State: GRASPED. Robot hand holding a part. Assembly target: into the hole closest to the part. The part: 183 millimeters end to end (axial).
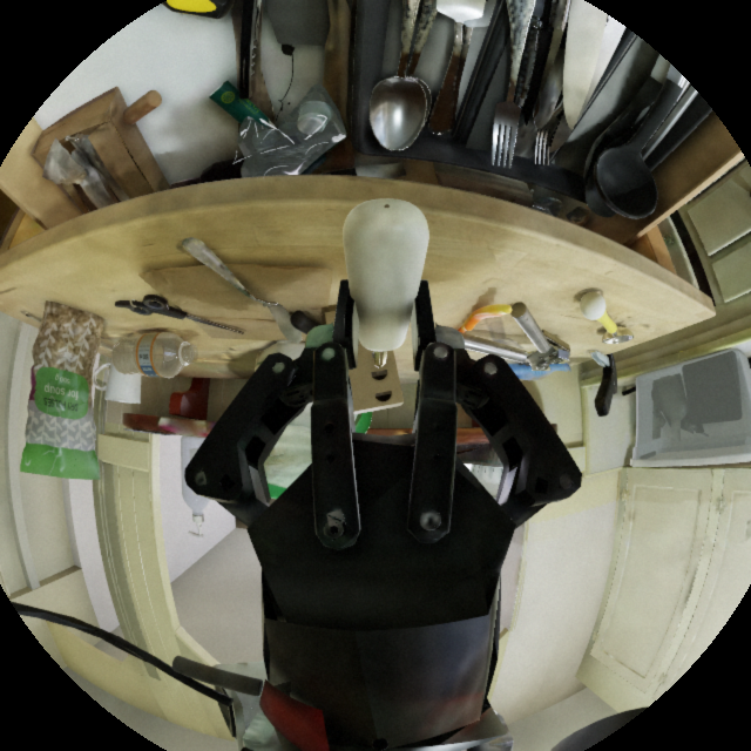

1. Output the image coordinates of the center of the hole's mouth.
(379, 375)

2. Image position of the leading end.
(380, 367)

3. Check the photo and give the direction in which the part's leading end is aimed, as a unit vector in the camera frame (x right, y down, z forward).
[0.00, 0.24, 0.97]

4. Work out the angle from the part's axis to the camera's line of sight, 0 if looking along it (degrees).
15.6°

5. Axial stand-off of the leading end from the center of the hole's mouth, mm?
Hard to tell when looking along the axis: about 9 to 37 mm. A side view would settle it.

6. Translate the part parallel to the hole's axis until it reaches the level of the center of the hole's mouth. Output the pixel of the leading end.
(380, 371)

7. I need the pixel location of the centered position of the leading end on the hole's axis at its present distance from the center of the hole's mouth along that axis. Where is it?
(379, 371)

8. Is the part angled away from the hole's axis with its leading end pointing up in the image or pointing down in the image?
Down

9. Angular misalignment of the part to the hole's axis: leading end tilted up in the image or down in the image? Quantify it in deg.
Down, 3.7°

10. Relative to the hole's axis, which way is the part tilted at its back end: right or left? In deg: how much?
Right, 1.1°

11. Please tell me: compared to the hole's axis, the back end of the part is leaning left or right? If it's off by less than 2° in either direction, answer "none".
none

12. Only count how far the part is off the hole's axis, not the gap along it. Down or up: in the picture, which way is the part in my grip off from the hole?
up

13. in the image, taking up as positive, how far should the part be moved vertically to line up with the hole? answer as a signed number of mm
-3 mm
